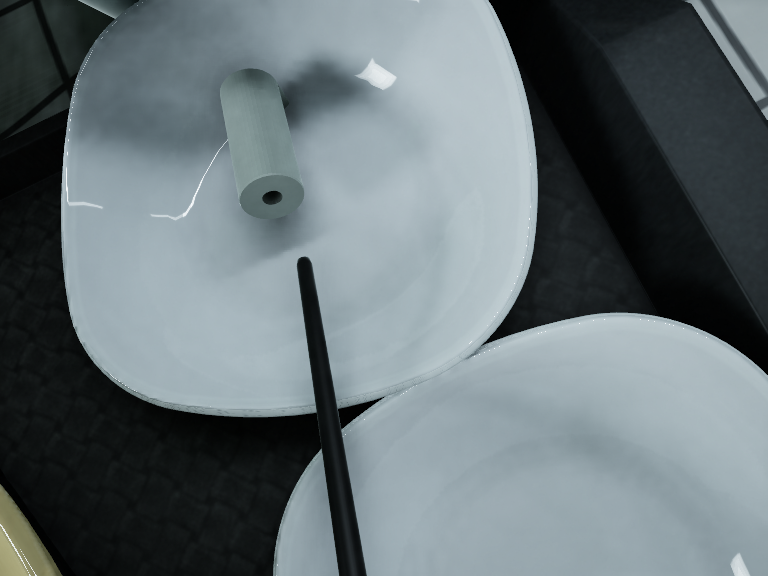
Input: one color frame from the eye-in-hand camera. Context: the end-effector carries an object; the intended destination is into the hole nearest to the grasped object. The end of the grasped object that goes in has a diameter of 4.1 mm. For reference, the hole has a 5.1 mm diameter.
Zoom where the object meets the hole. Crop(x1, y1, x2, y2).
crop(180, 170, 380, 370)
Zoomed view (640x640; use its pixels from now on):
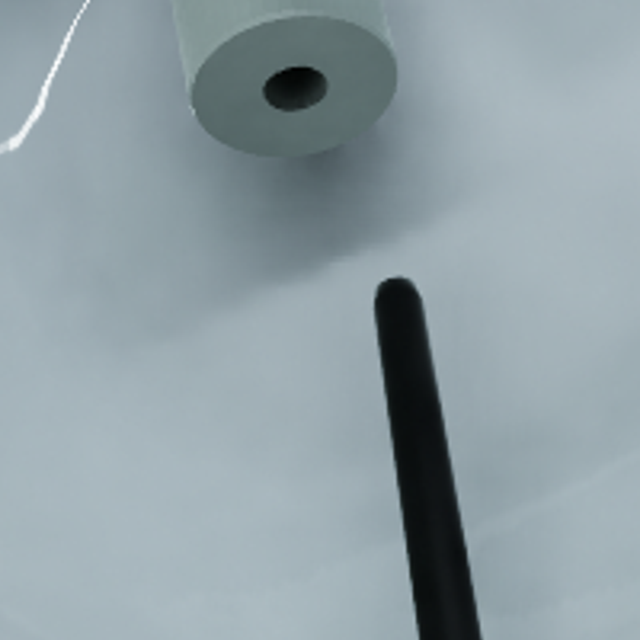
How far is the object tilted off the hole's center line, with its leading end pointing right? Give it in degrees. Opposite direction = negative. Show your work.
Leading end at (394, 283)
10 mm back along its center line: (412, 397)
If it were straight, that would be at (420, 392)
The difference has a component of 8.4 px left
At about 13.89 px/mm, that's 8.4 / 13.89 = 0.6 mm
Its tail end leans asin(0.6 / 10) = 3° that way, so its leading end points right
Final answer: 3
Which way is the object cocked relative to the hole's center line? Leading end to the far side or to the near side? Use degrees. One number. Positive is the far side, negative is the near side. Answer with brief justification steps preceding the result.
Leading end at (394, 283)
10 mm back along its center line: (412, 397)
If it were straight, that would be at (420, 392)
The difference has a component of 3.9 px to the far side
At about 7.61 px/mm, that's 3.9 / 7.61 = 0.5 mm
Its tail end leans asin(0.5 / 10) = 3° that way, so its leading end points to the near side
Final answer: -3
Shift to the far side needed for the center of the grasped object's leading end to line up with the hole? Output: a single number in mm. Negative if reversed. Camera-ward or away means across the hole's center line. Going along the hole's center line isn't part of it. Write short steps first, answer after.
Leading end at (394, 283), hole at (295, 89)
Gap along the axis ≈ 20.7 mm
Pushed straight in, it lands at (347, 78)
Its miss has a component of 0.1 px to the near side
Scale that way ≈ 8.45 px/mm
Offset = 0.1 / 8.45 = 0.0 mm
Final answer: 0.0
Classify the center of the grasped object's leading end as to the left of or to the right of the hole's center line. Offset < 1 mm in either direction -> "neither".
Right
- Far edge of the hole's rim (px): (300, 110)
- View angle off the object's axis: 57°
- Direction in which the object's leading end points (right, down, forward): [-0.19, -0.85, 0.50]
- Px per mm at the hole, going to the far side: 8.5
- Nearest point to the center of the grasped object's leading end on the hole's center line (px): (340, 295)
